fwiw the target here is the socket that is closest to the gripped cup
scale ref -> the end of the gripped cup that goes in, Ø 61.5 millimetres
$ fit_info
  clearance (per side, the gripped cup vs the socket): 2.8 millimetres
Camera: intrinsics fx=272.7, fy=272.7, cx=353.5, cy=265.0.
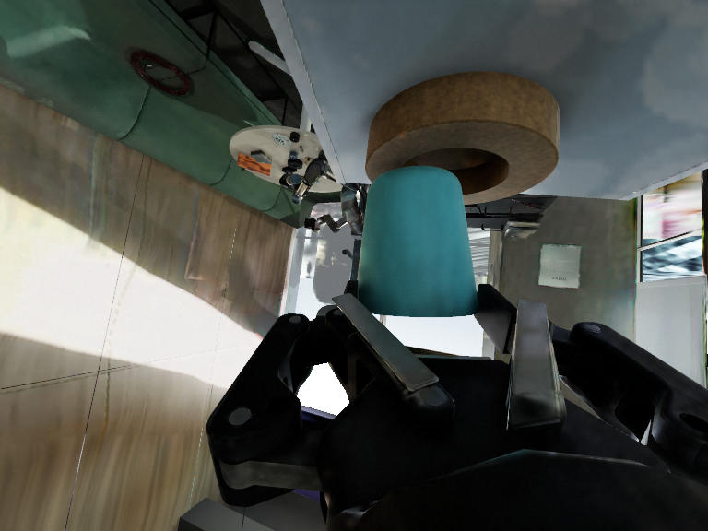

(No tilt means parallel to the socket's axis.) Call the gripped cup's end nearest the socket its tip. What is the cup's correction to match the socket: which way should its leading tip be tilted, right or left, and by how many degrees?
Right, 5 degrees
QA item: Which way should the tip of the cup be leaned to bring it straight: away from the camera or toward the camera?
The tip should be leaned 5° away from the camera.
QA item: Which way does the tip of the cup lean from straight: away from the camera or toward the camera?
The tip leans 5° toward the camera.
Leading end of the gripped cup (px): (412,178)
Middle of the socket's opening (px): (450,176)
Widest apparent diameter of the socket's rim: 112 px
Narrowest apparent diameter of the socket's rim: 48 px
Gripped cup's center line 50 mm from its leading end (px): (413,255)
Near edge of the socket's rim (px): (457,147)
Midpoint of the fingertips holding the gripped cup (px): (414,290)
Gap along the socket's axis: 4.0 mm
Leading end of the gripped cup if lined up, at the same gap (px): (450,182)
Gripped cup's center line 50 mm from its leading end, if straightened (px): (405,254)
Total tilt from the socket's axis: 7°
